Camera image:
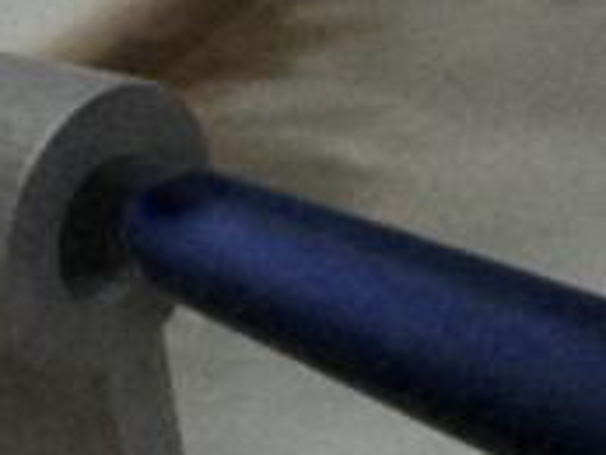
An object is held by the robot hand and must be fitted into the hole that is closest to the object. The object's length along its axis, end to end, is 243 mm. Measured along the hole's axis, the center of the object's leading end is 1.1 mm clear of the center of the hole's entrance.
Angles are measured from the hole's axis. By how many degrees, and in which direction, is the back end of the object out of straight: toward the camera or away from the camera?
7.2°, toward the camera
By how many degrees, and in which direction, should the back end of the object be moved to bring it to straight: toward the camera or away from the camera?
7.2°, away from the camera
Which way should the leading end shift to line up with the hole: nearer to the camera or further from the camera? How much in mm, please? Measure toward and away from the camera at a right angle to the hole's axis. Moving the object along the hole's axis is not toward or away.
2 mm nearer
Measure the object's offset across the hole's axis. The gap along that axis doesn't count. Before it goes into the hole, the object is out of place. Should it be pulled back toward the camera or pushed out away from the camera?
Pulled back
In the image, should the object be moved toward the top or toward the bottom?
Bottom
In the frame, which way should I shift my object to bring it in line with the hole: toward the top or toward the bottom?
bottom
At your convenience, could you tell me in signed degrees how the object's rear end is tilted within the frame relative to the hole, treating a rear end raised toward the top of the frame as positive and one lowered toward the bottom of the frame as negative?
-4.8°
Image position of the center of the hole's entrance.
[113, 232]
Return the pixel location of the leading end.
[145, 215]
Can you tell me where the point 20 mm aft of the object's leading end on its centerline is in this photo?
[372, 306]
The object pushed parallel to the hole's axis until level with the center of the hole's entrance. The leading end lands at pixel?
[133, 212]
